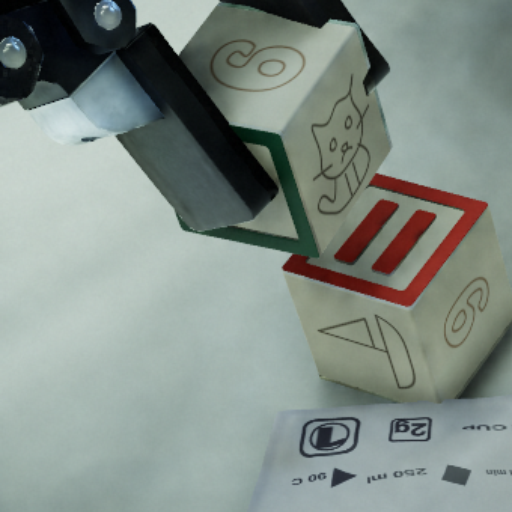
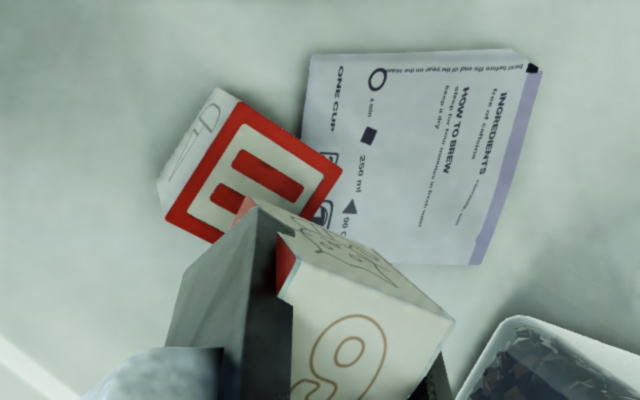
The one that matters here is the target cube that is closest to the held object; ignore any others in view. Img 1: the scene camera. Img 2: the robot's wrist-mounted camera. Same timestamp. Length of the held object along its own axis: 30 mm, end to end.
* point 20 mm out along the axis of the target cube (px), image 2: (284,226)
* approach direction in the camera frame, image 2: [-0.35, -0.31, 0.89]
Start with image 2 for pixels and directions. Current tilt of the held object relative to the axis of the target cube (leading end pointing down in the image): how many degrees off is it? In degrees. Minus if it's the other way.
1
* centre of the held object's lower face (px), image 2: (279,287)
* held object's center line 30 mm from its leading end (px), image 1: (247,65)
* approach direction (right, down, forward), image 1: [0.20, 0.70, 0.69]
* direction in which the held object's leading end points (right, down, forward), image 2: [-0.35, -0.29, 0.89]
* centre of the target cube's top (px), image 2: (258,194)
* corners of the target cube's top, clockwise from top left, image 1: (360,166), (490,201), (410,307), (278,268)
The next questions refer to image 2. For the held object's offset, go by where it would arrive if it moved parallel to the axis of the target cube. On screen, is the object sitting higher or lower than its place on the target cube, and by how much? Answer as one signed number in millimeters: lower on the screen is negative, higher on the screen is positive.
-14.6 mm
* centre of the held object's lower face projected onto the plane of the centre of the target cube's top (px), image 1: (309,250)
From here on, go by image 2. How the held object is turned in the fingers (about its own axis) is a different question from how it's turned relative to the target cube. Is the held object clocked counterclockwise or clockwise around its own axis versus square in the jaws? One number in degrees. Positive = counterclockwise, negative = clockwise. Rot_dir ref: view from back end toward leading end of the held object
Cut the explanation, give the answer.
9
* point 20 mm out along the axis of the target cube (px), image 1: (360,157)
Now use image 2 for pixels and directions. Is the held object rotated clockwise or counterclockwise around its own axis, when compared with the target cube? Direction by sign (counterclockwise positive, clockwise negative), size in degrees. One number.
6
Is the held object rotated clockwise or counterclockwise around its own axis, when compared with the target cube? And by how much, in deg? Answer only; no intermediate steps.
counterclockwise, 6 degrees
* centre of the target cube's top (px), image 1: (384,234)
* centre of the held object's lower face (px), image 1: (288,189)
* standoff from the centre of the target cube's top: 15.9 mm
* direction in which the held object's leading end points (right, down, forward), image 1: [0.18, 0.70, 0.69]
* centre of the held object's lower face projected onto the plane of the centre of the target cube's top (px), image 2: (260,254)
